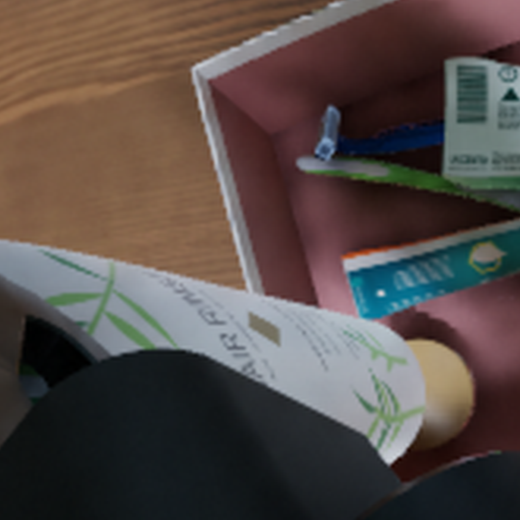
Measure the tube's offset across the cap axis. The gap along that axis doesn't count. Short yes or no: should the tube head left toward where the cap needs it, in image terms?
No
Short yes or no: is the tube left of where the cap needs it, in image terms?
Yes
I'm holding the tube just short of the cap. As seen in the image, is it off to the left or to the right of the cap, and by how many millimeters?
To the left, 6.0 mm
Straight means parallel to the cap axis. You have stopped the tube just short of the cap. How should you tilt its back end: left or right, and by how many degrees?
Right, 4°
